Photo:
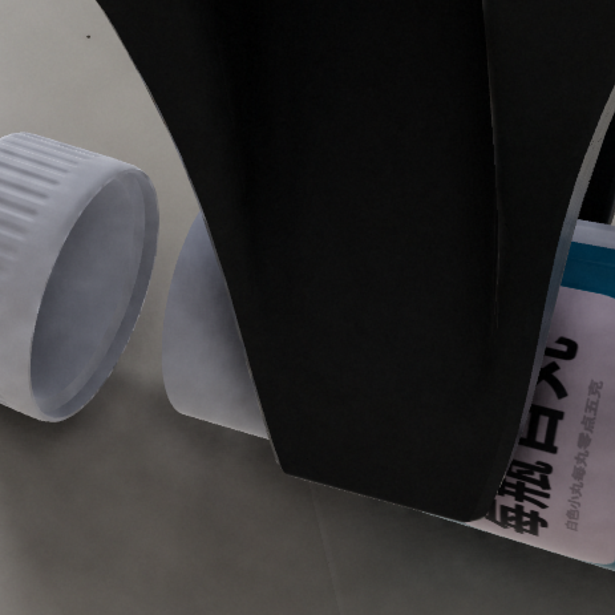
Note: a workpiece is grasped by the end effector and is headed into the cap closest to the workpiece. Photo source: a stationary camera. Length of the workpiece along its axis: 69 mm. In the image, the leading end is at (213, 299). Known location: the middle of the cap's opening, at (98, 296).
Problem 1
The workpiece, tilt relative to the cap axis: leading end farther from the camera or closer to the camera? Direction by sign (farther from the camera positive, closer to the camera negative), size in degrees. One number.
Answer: 4
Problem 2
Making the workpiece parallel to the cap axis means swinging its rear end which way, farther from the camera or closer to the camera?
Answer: farther
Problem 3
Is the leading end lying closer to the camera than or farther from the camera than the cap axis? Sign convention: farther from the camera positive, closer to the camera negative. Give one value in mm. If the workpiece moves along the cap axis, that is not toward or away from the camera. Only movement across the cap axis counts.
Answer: 4.9
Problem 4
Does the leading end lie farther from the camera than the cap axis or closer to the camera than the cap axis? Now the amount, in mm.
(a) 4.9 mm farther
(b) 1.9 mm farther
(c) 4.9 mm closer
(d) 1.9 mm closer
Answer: a
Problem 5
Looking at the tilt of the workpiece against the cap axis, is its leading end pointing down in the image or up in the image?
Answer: down
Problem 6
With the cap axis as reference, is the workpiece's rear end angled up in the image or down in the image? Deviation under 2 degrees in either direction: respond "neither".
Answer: up
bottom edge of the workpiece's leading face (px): (184, 414)
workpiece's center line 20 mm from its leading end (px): (367, 335)
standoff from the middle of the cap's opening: 13.3 mm
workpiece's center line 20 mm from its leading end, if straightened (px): (364, 352)
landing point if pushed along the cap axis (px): (122, 266)
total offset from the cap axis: 6.9 mm
